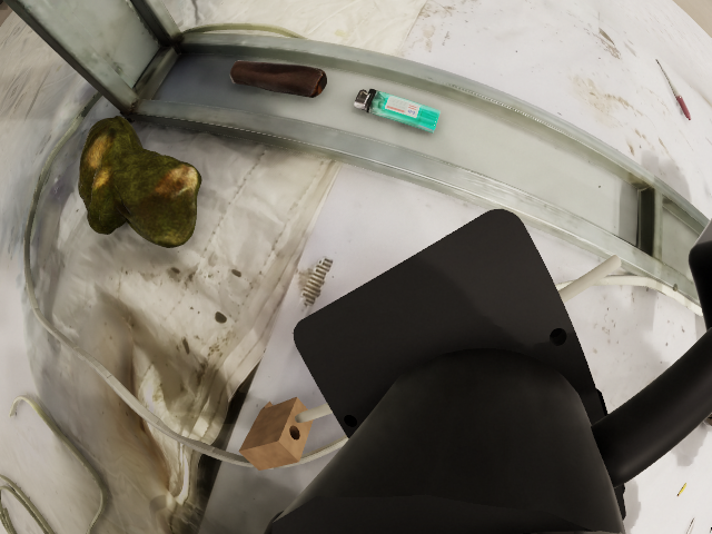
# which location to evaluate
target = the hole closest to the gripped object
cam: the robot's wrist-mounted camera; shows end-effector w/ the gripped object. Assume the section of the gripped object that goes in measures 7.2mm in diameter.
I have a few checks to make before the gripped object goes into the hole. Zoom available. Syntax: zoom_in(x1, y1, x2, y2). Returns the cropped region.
zoom_in(250, 370, 370, 490)
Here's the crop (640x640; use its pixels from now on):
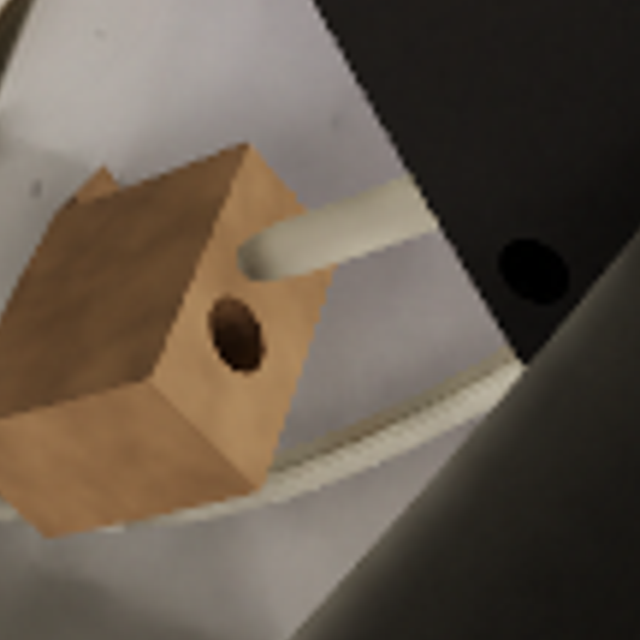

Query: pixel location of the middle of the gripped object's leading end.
(244, 264)

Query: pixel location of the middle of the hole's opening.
(237, 335)

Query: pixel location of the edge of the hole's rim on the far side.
(260, 326)

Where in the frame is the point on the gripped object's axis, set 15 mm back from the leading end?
(333, 233)

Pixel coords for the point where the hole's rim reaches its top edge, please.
(222, 295)

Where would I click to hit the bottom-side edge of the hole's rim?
(252, 374)

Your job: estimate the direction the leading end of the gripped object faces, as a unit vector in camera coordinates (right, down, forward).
[-0.82, 0.49, 0.31]

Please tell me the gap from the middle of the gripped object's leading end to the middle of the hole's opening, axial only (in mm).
1

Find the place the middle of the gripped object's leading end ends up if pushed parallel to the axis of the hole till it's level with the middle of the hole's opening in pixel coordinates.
(238, 266)

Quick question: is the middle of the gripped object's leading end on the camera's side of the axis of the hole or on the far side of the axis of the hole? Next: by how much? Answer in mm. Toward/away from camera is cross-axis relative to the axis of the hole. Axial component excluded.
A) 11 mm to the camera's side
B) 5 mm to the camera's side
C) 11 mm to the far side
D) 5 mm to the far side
D

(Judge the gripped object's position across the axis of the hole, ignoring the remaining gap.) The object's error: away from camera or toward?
Away from the camera.

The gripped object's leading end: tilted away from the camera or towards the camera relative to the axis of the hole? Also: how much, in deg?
3° away
